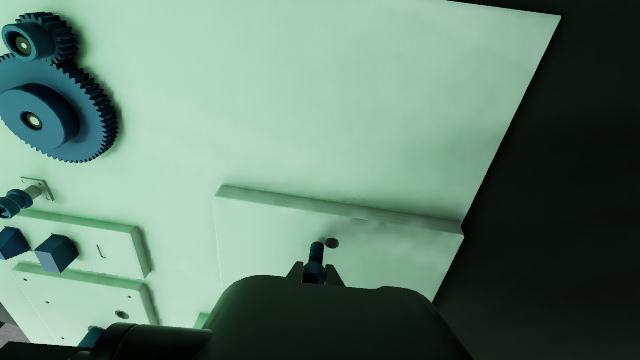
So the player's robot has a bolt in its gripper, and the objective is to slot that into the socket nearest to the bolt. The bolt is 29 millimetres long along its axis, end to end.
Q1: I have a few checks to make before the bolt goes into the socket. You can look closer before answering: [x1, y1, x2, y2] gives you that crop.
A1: [250, 190, 350, 290]
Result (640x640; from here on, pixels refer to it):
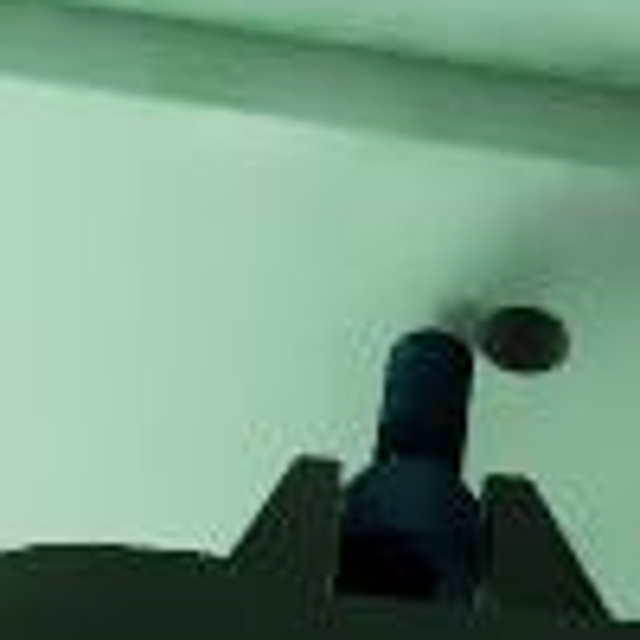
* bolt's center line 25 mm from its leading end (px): (402, 555)
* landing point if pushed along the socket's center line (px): (435, 328)
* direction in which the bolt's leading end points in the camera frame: [0.09, -0.48, 0.87]
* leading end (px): (431, 357)
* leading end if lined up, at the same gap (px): (521, 371)
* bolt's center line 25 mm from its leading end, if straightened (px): (397, 568)
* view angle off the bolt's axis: 41°
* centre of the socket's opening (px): (524, 341)
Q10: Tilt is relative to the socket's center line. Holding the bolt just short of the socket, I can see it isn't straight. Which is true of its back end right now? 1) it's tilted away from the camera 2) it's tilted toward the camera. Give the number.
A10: 2
